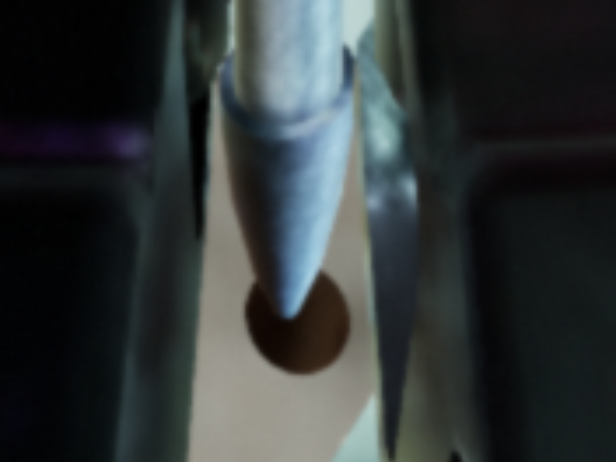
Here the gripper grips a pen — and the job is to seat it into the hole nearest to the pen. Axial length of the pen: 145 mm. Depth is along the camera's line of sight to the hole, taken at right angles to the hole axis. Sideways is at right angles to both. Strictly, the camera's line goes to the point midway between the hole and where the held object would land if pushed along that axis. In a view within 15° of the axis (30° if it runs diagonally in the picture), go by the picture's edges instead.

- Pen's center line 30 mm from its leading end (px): [287, 75]
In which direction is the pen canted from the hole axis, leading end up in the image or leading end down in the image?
Down
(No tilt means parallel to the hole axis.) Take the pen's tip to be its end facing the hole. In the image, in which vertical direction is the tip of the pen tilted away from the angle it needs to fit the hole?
Down
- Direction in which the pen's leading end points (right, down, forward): [-0.05, 0.72, 0.69]
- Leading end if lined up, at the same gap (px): [308, 308]
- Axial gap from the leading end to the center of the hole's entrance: 1.9 mm
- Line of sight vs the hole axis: 33°
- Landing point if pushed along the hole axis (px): [276, 316]
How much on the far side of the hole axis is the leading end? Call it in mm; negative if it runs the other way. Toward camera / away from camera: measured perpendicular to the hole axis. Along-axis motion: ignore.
-1.5
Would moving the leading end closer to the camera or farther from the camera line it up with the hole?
Farther
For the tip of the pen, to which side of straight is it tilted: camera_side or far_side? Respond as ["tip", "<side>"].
["tip", "far_side"]
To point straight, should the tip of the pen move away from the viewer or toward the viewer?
toward
